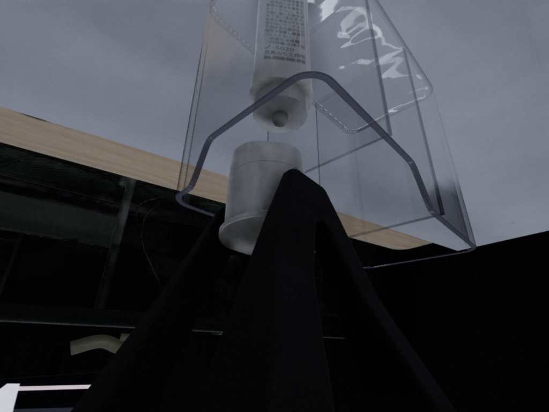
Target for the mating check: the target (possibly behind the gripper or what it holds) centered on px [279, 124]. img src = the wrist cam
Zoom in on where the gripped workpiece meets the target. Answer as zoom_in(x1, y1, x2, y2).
zoom_in(160, 110, 300, 250)
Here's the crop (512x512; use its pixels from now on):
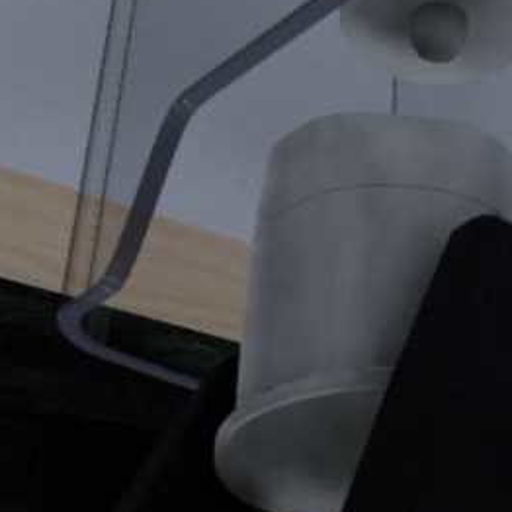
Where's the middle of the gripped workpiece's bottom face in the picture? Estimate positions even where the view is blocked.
(389, 200)
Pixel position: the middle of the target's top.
(438, 53)
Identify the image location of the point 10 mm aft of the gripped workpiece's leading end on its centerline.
(389, 295)
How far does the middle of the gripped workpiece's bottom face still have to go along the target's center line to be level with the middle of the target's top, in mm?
16.1 mm
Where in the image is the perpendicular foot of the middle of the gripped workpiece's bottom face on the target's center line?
(436, 199)
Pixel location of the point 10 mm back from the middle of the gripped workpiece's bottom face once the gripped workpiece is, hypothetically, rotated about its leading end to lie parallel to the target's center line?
(386, 301)
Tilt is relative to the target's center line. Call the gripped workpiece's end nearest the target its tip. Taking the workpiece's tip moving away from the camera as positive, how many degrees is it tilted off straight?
6°
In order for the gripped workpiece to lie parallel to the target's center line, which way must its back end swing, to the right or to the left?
left
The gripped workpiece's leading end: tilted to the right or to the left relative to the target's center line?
left
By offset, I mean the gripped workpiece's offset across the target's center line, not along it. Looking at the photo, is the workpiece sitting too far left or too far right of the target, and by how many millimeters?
Too far left, 4.1 mm
